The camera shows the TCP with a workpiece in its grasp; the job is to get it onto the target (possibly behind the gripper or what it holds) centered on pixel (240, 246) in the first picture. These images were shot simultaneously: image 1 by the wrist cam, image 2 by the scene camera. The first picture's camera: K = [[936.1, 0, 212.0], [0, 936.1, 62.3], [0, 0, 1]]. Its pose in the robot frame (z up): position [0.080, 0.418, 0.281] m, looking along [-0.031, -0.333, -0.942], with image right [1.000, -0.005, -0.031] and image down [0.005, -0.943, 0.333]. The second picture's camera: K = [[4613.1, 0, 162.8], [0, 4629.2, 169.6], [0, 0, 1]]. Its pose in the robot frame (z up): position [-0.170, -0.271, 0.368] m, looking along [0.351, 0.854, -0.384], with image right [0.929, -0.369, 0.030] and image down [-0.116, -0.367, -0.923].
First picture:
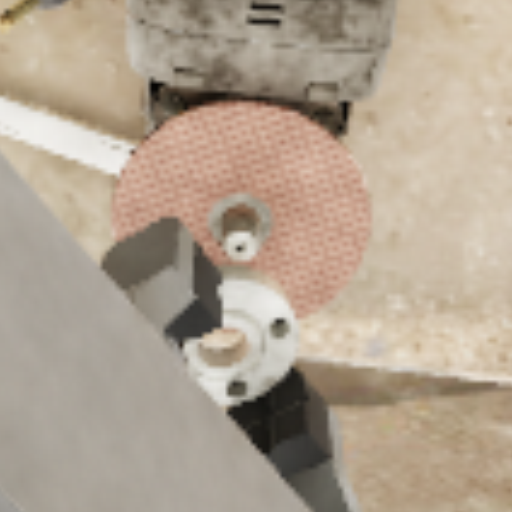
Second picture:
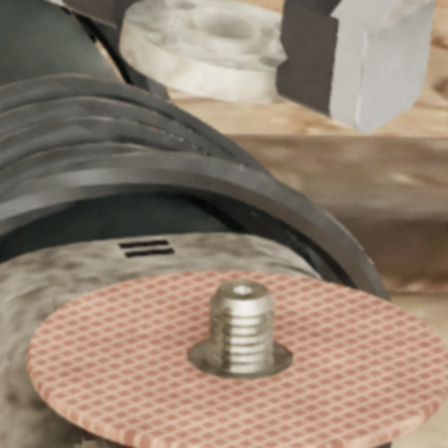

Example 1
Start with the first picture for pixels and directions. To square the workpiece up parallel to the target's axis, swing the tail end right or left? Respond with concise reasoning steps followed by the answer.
Leading end at [219, 328]
10 mm back along its center line: [226, 361]
If it were straight, that would be at [218, 360]
The difference has a component of 7.8 px right
At about 5.33 px/mm, that's 7.8 / 5.33 = 1.5 mm
Its tail end leans asin(1.5 / 10) = 9° that way, so its leading end points left
Answer: left
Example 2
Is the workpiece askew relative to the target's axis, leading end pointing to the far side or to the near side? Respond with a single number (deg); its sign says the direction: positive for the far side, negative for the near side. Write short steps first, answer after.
If it were straight, the workpiece would be seen about 35° from end-on
It's seen about 38° from end-on
Its tail end leans 38 - 35 = 3° to the far side, so its leading end points to the near side
Answer: -3
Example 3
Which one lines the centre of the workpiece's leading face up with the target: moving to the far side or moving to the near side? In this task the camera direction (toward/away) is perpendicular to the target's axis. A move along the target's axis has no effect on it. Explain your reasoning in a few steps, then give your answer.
The first picture: leading end at [219, 328], target at [240, 246]
The second picture: leading end at [219, 64], target at [242, 290]
Let g be the gap along the axis, d the offset away from the first picture's camera, and s the offset to the right in the first picture
s ≈ -4.1 mm
In the first picture it looks 15.9 mm out along the axis: 0.51 g + 0.86 d + 0.02 s = 15.9
In the second picture it looks 32.6 mm out along the axis: 0.91 g - 0.38 d + 0.16 s = 32.6
Solving: g = 35.5 mm, d = -2.5 mm
Answer: far side
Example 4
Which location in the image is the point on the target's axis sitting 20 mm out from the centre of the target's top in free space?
[240, 294]
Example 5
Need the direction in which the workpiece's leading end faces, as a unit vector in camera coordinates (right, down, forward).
[-0.12, -0.36, 0.92]
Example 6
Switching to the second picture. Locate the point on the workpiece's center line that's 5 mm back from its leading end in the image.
[226, 32]
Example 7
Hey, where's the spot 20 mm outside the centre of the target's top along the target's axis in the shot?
[247, 165]
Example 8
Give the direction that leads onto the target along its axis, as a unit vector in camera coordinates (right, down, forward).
[-0.03, 0.92, 0.38]
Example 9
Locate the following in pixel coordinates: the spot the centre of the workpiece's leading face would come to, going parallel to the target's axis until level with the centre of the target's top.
[211, 287]
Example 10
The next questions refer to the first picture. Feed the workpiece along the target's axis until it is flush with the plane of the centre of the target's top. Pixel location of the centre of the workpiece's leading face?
[223, 236]
